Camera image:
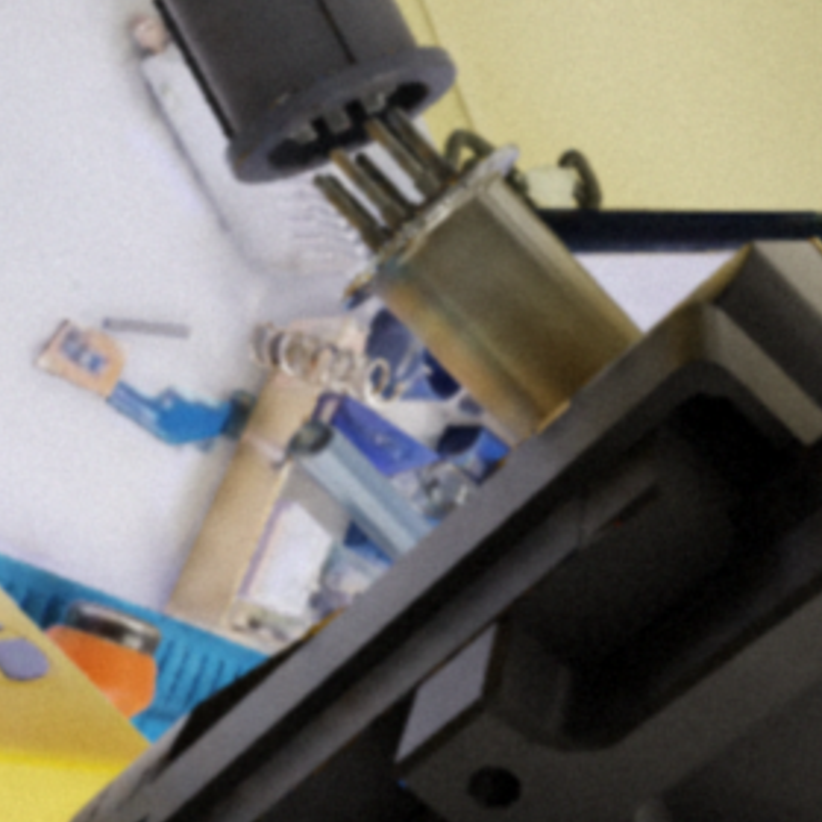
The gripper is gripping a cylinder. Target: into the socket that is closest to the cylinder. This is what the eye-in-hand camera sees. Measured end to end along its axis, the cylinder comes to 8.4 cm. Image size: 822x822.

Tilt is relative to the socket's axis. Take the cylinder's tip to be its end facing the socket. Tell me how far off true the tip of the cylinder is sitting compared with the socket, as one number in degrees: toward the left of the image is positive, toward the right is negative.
16°
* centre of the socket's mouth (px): (348, 126)
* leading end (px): (353, 144)
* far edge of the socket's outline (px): (357, 143)
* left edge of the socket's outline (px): (268, 165)
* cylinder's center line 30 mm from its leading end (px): (525, 328)
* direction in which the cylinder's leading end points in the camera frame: [-0.67, -0.73, -0.12]
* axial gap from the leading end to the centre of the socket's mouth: 2.7 mm
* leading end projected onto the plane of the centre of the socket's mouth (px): (342, 124)
